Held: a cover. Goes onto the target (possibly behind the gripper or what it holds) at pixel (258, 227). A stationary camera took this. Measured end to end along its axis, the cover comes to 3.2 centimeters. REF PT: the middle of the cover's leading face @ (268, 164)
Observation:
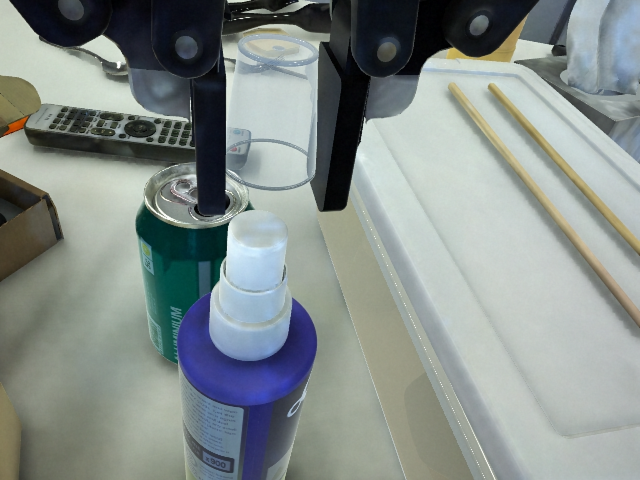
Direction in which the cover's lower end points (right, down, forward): [-0.14, 0.77, 0.63]
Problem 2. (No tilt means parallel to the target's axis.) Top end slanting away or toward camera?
away
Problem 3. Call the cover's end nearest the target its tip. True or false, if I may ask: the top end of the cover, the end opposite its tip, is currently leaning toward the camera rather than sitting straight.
False
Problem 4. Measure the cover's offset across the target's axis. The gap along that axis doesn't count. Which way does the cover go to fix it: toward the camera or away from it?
Toward the camera, 3 mm.
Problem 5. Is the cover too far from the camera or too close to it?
Too far from the camera, by 3 mm.
